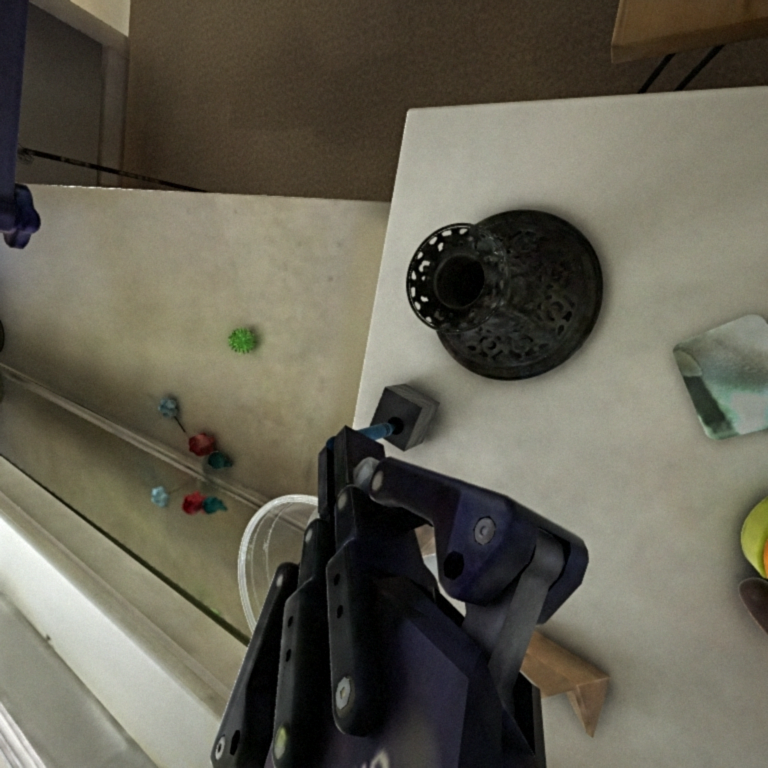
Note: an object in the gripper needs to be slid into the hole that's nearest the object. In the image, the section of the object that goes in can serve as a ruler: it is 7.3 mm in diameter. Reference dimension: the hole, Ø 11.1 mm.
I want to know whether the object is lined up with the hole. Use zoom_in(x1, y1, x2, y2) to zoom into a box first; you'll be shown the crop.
zoom_in(350, 370, 450, 470)
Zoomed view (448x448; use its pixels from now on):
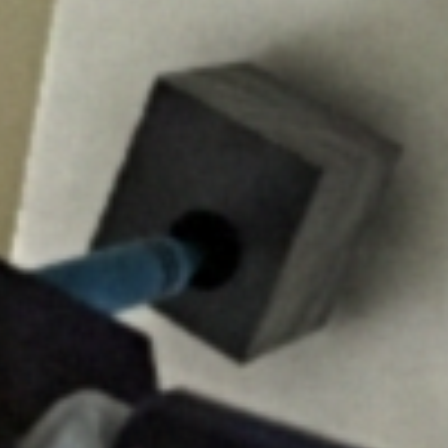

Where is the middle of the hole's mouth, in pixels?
[203, 249]

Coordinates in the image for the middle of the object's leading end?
[191, 256]

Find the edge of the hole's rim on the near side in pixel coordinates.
[237, 237]

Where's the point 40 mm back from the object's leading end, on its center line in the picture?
[82, 290]

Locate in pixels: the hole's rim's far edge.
[169, 261]

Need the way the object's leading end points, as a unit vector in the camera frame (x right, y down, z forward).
[0.33, 0.00, 0.94]

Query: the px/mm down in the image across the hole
7.5

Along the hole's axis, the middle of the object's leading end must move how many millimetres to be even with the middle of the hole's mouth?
0.5 mm

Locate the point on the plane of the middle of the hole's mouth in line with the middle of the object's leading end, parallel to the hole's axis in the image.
[193, 256]

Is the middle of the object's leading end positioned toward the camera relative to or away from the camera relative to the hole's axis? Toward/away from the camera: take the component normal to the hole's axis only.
away

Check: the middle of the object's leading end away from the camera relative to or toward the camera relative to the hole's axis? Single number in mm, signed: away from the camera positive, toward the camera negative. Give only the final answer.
1.8

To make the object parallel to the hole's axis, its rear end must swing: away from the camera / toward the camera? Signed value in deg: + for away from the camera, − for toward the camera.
11

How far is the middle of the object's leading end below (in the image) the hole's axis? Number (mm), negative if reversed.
0.4
